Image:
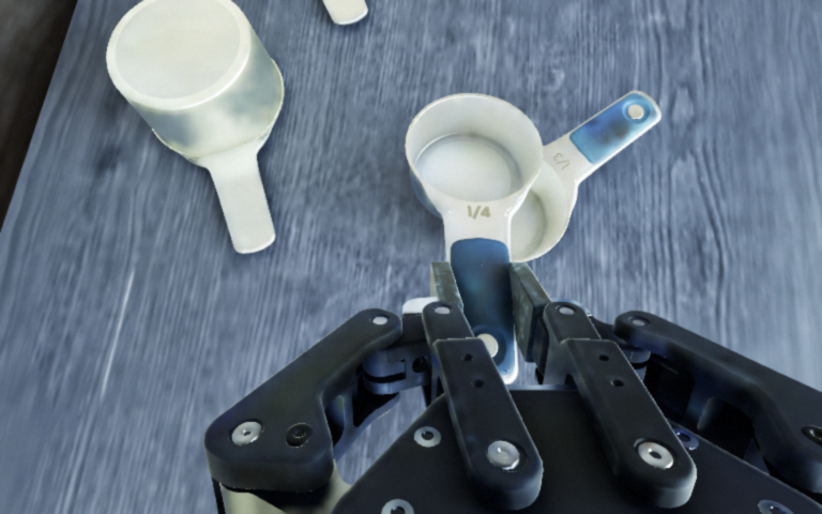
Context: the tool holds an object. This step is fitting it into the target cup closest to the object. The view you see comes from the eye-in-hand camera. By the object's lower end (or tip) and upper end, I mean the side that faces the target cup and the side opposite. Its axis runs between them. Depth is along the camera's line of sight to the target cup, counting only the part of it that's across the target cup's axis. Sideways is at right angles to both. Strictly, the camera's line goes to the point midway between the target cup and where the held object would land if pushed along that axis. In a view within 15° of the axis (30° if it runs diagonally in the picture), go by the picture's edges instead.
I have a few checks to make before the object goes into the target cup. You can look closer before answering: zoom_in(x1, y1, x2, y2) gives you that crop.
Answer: zoom_in(290, 10, 650, 370)
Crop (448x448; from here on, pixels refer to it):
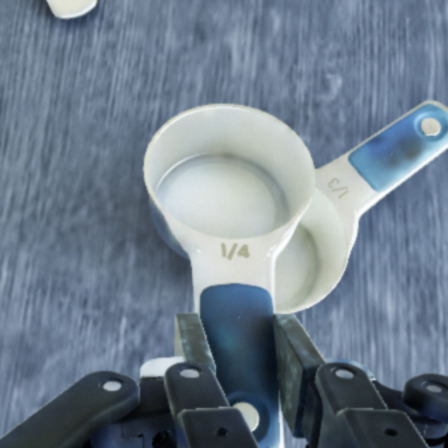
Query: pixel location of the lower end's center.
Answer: (219, 208)
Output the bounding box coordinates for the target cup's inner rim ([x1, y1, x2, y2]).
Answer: [198, 171, 346, 310]
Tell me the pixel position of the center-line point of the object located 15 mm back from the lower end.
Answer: (225, 185)
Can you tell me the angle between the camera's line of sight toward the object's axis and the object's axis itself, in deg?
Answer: 35
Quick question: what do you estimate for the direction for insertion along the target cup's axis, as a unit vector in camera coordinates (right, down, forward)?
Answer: [0.00, 0.23, 0.97]
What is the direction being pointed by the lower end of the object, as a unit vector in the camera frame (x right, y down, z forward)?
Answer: [-0.02, 0.41, 0.91]
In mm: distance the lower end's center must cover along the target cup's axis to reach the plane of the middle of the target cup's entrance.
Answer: 18 mm
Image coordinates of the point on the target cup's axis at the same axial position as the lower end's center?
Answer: (282, 222)
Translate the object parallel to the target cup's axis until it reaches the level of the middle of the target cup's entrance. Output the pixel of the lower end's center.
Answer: (214, 226)
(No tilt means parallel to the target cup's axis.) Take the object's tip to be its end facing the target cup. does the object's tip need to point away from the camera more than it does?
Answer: yes
